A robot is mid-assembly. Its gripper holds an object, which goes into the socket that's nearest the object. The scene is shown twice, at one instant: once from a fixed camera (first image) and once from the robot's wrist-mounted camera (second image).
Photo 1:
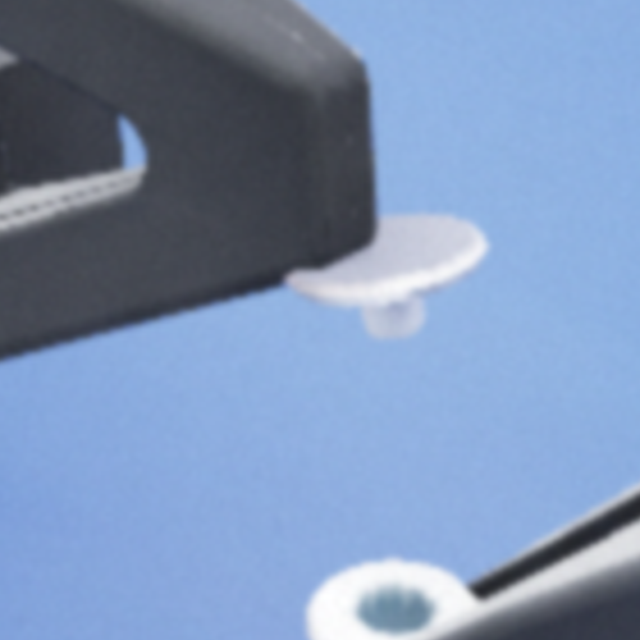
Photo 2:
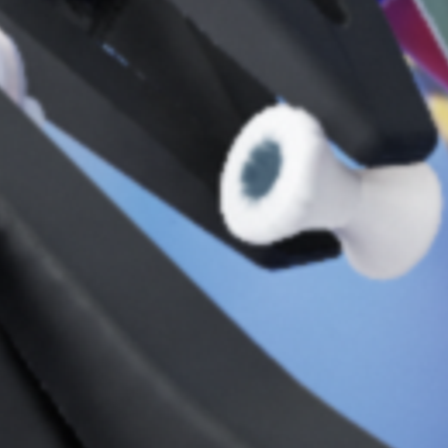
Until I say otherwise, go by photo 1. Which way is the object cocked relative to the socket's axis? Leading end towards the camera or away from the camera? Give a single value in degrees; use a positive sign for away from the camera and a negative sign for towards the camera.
-9
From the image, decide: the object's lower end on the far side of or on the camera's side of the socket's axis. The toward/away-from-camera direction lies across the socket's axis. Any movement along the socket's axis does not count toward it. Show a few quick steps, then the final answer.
Photo 1: leading end at (395, 330), socket at (395, 611)
Photo 2: leading end at (32, 125), socket at (262, 170)
Let g be the gap along the axis, d the offset away from photo 1's camera, and s the offset to the right in photo 1
s ≈ 0.1 mm
In photo 1 it looks 20.2 mm out along the axis: 0.81 g + 0.59 d = 20.2
In photo 2 it looks 2.6 mm across the axis (down is positive): 1.0 d + 0.1 s = 2.6
Solving: g = 23.1 mm, d = 2.6 mm
=> Far side
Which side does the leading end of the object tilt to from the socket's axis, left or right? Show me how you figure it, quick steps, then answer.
Leading end at (395, 330)
10 mm back along its center line: (375, 197)
If it were straight, that would be at (395, 205)
The difference has a component of 19.6 px left
At about 14.36 px/mm, that's 19.6 / 14.36 = 1.4 mm
Its back end leans asin(1.4 / 10) = 8° that way, so its leading end points right
=> Right
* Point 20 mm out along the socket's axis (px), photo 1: (394, 386)
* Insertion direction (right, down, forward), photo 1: [0.05, 0.79, 0.61]
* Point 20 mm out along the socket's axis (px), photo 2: (75, 107)
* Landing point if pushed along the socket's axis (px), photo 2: (254, 196)
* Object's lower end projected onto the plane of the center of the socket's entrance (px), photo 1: (396, 591)
